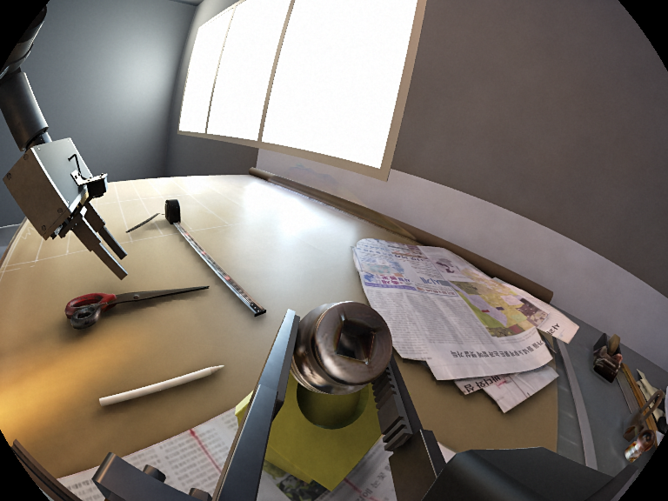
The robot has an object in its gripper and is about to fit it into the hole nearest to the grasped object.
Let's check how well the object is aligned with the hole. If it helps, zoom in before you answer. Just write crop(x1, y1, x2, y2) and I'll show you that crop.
crop(230, 241, 490, 501)
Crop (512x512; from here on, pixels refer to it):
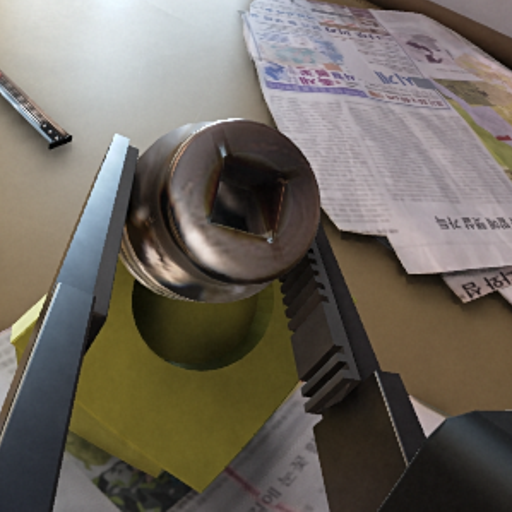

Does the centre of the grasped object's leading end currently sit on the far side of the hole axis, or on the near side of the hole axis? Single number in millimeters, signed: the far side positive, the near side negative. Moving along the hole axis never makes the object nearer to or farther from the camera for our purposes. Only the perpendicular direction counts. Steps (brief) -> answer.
Leading end at (189, 220), hole at (206, 300)
Gap along the axis ≈ 18.8 mm
Pushed straight in, it lands at (170, 225)
Its miss has a component of 37.2 px to the near side
Scale that way ≈ 3.21 px/mm
Offset = 37.2 / 3.21 = 11.6 mm
=> -11.6

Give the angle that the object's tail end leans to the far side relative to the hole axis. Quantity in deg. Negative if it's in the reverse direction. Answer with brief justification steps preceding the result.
Leading end at (189, 220)
30 mm back along its center line: (233, 204)
If it were straight, that would be at (233, 210)
The difference has a component of 0.4 px to the far side
At about 4.37 px/mm, that's 0.4 / 4.37 = 0.1 mm
Its tail end leans asin(0.1 / 30) = 0° that way
=> 0

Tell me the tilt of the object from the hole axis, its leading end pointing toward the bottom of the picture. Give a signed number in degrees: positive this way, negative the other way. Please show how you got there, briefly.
Leading end at (189, 220)
30 mm back along its center line: (233, 204)
If it were straight, that would be at (233, 210)
The difference has a component of 5.5 px toward the top of the picture
At about 4.6 px/mm, that's 5.5 / 4.6 = 1.2 mm
Its tail end leans asin(1.2 / 30) = 2° that way, so its leading end points toward the bottom of the picture
=> 2
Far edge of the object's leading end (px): (263, 222)
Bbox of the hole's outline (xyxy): [132, 228, 273, 370]
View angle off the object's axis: 19°
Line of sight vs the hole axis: 20°
